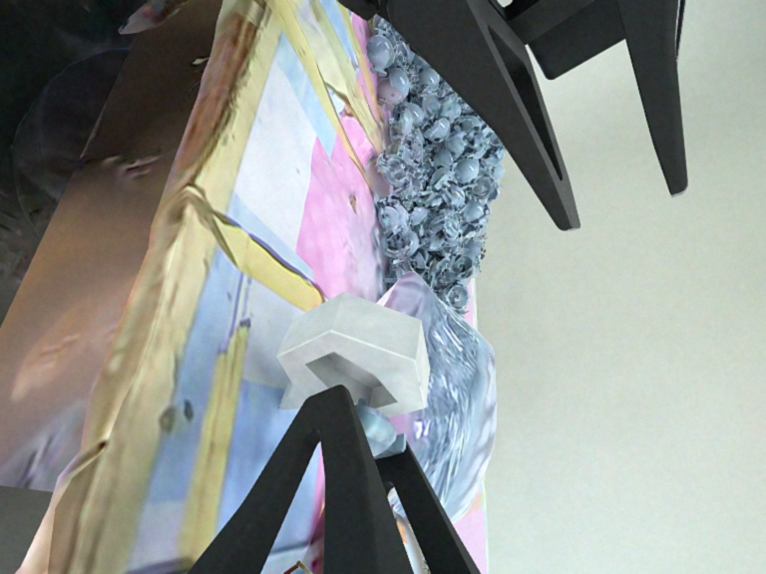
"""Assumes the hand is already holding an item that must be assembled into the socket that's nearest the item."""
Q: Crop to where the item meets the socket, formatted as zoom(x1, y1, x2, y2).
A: zoom(280, 290, 510, 520)
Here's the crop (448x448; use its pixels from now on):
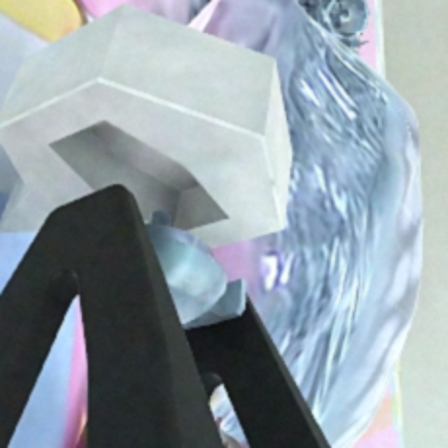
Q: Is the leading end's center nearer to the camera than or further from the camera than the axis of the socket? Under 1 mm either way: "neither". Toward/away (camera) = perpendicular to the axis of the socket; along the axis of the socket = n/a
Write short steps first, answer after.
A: Leading end at (160, 216), socket at (140, 182)
Gap along the axis ≈ 7.3 mm
Pushed straight in, it lands at (168, 181)
Its miss has a component of 7.9 px nearer to the camera
Scale that way ≈ 2.86 px/mm
Offset = 7.9 / 2.86 = 2.8 mm
Answer: Nearer
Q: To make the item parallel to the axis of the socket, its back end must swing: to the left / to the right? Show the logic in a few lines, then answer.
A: Leading end at (160, 216)
10 mm back along its center line: (153, 268)
If it were straight, that would be at (147, 268)
The difference has a component of 5.5 px to the right
At about 5.96 px/mm, that's 5.5 / 5.96 = 0.9 mm
Its back end leans asin(0.9 / 10) = 5° that way, so its leading end points to the left
Answer: Left
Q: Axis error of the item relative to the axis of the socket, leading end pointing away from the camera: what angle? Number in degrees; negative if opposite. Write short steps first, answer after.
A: If it were straight, the item would be seen about 61° from end-on
It's seen about 59° from end-on
Its back end leans 61 - 59 = 2° nearer to the camera, so its leading end points further from the camera
Answer: +2
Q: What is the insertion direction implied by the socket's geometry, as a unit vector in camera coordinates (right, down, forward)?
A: [0.17, -0.68, 0.71]
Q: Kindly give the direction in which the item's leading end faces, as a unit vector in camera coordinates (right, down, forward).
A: [0.08, -0.67, 0.74]
